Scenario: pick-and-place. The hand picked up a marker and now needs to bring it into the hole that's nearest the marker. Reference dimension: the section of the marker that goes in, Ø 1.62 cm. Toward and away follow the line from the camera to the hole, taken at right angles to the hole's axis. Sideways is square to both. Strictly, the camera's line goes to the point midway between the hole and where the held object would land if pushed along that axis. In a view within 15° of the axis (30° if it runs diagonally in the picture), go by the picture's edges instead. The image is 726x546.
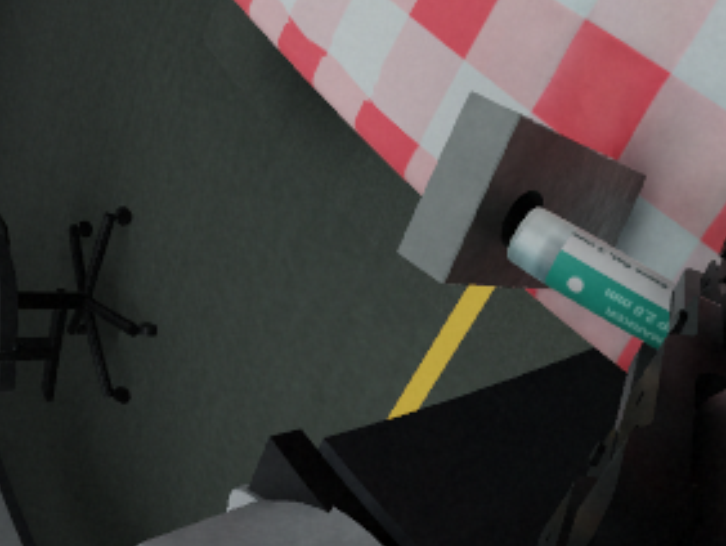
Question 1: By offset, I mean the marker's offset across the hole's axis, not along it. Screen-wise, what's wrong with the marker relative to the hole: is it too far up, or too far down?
It's too far down on the screen.
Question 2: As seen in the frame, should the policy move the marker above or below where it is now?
Above
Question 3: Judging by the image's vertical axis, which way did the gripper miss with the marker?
Down
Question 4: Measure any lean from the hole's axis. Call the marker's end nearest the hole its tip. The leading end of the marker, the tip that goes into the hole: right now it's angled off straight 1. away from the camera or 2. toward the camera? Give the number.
2
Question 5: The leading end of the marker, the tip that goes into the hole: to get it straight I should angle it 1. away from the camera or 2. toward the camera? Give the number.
1
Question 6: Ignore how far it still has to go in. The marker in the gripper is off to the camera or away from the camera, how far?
To the camera, 7.6 mm.
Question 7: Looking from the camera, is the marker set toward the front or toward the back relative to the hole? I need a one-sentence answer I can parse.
It is set toward the front.
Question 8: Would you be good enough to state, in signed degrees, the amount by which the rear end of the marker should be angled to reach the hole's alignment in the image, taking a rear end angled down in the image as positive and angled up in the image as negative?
-2°
